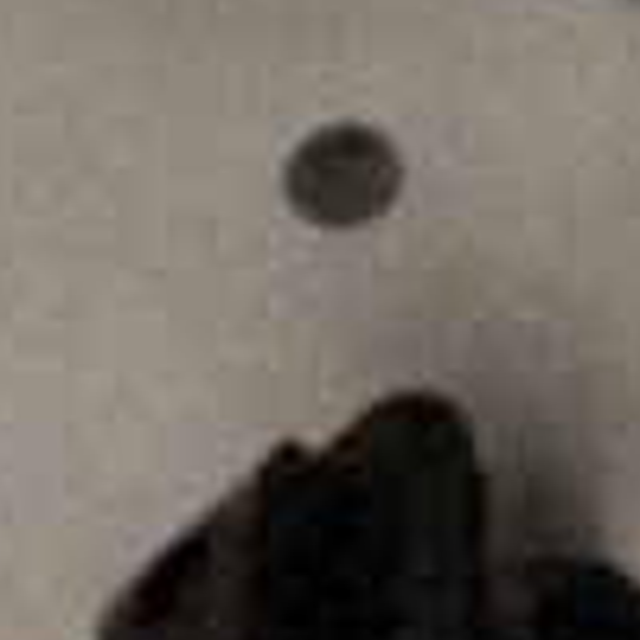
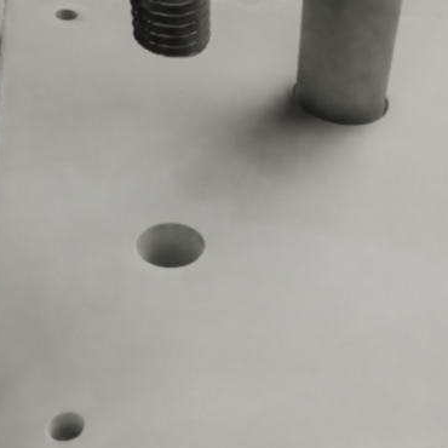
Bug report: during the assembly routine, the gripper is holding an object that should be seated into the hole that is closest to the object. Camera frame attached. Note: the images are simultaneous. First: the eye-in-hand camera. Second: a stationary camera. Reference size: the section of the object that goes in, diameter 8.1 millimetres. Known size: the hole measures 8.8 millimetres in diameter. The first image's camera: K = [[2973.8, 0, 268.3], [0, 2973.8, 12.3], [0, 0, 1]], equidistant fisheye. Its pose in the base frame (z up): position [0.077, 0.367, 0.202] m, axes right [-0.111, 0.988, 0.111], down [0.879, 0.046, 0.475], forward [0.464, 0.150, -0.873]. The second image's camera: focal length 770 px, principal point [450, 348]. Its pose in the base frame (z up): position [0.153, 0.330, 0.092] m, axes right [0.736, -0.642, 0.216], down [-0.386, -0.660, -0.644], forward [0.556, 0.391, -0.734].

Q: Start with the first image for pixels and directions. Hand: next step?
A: Swing the object's rear end 5 degrees right and 5 degrees away from the camera, pivoting on its leading end. Move the object 2.4 mm towards the camera. Then push it straight in.
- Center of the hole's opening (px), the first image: [343, 177]
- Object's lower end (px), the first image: [410, 440]
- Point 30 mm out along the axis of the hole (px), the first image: [403, 413]
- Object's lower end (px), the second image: [172, 37]
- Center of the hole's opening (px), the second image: [170, 244]
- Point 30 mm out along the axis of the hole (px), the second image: [156, 42]
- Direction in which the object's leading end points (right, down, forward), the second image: [-0.24, 0.54, 0.80]
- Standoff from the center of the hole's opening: 29.8 mm
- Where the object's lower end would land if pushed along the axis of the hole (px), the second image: [182, 235]
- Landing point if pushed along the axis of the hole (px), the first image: [350, 203]
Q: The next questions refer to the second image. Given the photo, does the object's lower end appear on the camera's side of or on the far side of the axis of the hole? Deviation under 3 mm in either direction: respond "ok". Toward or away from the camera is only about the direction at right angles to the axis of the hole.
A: ok
